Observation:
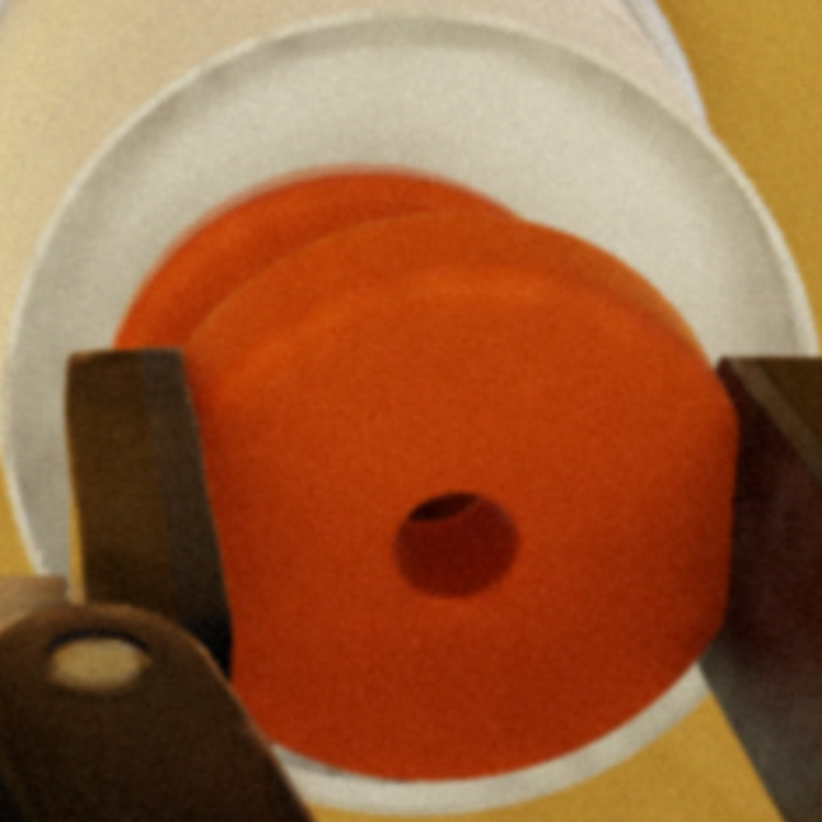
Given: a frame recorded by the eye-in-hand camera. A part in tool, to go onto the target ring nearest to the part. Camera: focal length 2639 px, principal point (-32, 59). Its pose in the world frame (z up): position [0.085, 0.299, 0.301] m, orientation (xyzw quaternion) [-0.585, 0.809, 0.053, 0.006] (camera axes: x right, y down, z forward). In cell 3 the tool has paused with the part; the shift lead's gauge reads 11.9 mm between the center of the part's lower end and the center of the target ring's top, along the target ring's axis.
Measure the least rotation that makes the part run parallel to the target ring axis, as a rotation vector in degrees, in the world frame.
[2, 20, 0]
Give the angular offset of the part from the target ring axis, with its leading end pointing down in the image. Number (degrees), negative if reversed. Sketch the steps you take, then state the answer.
Leading end at (428, 461)
10 mm back along its center line: (456, 549)
If it were straight, that would be at (444, 498)
The difference has a component of 52.9 px down in the image
At about 16.11 px/mm, that's 52.9 / 16.11 = 3.3 mm
Its tail end leans asin(3.3 / 10) = 19° that way, so its leading end points up in the image
Final answer: -19
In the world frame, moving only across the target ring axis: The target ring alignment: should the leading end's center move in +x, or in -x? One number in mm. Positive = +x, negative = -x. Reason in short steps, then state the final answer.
Move right ≈ -2.8 mm, along [-0.32, -0.95, 0.00]
Move down in the image ≈ 1.7 mm, along [-0.95, 0.32, 0.00]
x: -2.8 × -0.32 + 1.7 × -0.95 = -0.7 mm
Final answer: -0.7
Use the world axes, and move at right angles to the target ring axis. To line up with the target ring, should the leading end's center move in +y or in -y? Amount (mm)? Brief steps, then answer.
Move right ≈ -2.8 mm, along [-0.32, -0.95, 0.00]
Move down in the image ≈ 1.7 mm, along [-0.95, 0.32, 0.00]
y: -2.8 × -0.95 + 1.7 × 0.32 = 3.2 mm
Final answer: 3.2 mm +y
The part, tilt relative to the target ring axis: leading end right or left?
Left
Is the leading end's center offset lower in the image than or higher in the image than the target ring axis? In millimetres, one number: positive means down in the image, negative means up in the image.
-1.7
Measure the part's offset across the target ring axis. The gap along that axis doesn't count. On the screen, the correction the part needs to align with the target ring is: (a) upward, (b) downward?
(b) downward
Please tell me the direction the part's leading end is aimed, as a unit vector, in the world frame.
[0.34, -0.03, -0.94]
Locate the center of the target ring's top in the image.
(369, 445)
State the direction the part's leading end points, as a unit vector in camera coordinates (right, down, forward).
[-0.01, -0.40, 0.92]
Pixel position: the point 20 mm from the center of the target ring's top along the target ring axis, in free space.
(394, 517)
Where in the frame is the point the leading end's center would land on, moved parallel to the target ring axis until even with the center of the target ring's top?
(410, 421)
